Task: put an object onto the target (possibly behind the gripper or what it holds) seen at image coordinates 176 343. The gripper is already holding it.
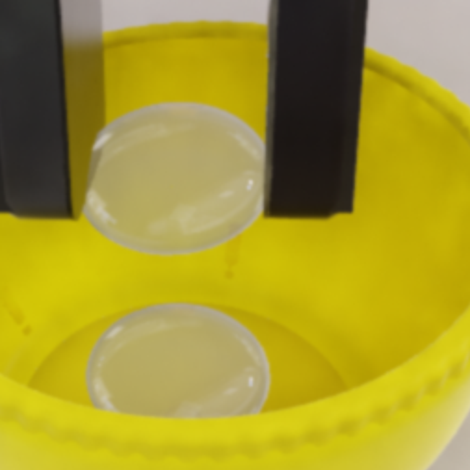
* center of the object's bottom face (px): (171, 197)
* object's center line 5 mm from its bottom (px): (171, 156)
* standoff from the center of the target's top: 19.5 mm
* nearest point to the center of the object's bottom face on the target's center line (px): (174, 208)
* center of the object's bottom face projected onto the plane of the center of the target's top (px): (173, 332)

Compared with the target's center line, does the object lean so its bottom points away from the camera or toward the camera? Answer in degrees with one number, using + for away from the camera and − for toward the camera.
-1

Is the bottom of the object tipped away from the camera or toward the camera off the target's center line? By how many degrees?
toward, 1°

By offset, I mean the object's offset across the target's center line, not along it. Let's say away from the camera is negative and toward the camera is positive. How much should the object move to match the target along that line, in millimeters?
+1.6 mm
